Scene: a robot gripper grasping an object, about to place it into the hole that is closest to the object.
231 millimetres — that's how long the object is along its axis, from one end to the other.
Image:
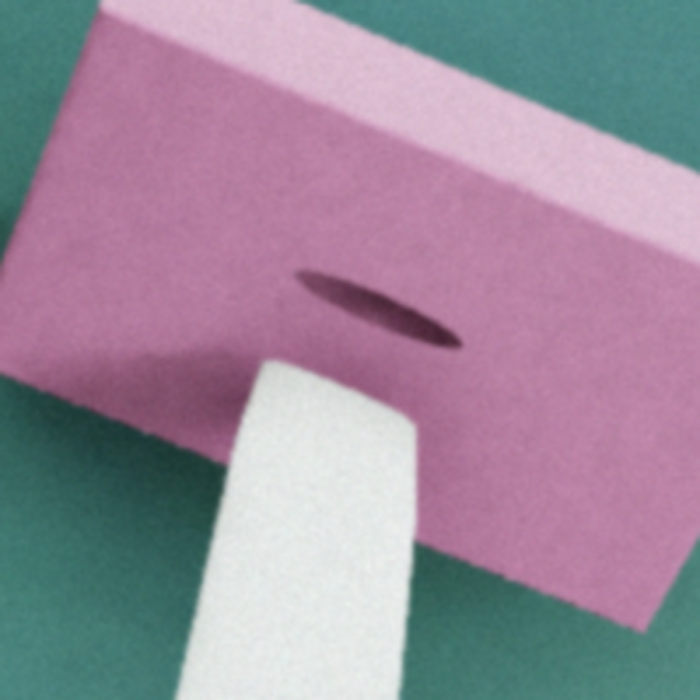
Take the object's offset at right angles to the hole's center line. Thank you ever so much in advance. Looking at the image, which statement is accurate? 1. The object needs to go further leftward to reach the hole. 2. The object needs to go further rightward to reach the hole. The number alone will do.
2

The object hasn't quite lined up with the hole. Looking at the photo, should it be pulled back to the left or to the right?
It should be pulled back to the right.

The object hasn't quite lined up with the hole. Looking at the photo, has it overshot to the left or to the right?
It has overshot to the left.

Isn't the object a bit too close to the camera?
No

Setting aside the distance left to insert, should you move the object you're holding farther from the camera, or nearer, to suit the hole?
Nearer
